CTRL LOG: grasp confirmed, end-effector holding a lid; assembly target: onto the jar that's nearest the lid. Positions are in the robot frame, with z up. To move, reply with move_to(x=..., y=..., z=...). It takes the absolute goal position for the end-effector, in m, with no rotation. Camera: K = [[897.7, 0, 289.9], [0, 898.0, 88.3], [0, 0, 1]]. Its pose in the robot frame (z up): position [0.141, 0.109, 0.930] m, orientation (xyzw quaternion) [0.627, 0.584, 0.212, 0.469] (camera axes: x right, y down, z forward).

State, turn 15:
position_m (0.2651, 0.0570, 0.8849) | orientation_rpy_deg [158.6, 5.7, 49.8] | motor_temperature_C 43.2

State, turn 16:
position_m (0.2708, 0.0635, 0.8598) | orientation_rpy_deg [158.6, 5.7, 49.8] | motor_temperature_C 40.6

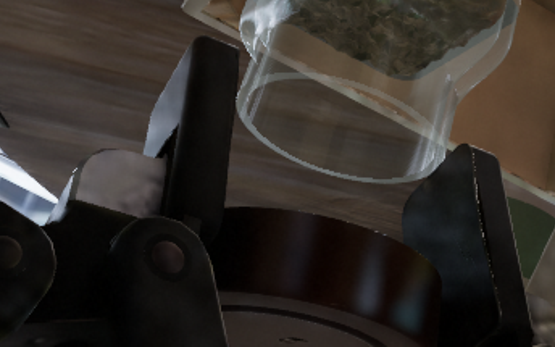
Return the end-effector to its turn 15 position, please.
move_to(x=0.2651, y=0.0570, z=0.8849)

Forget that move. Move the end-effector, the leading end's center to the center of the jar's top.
move_to(x=0.2762, y=0.0612, z=0.8326)
